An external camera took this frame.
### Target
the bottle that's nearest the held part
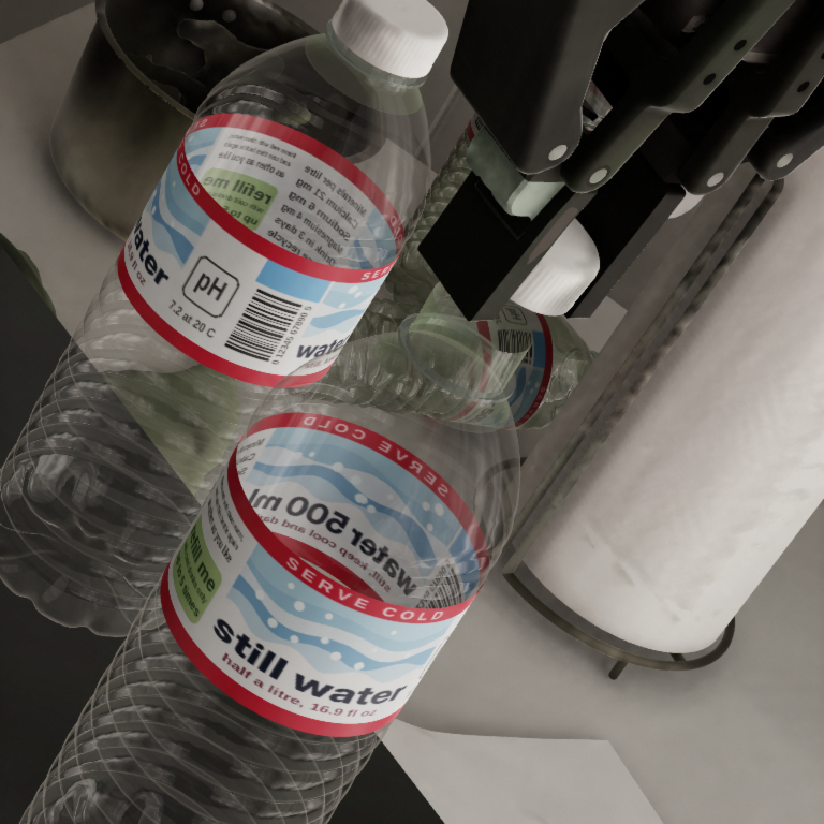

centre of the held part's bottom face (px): (519, 267)
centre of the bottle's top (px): (459, 354)
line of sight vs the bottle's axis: 62°
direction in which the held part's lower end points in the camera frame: [-0.55, 0.66, 0.52]
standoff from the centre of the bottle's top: 23.3 mm
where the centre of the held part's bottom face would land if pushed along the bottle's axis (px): (467, 350)

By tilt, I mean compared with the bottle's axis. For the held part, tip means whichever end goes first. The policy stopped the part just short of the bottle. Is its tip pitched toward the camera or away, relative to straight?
Its tip is pitched away from the camera.

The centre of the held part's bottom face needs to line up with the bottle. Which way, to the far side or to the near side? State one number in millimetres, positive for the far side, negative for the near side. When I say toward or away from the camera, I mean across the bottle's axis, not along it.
-3.6

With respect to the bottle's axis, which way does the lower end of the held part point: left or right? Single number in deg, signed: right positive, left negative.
-7

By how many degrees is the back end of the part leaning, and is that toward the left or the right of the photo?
7°, toward the right.
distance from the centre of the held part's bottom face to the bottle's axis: 3.8 mm
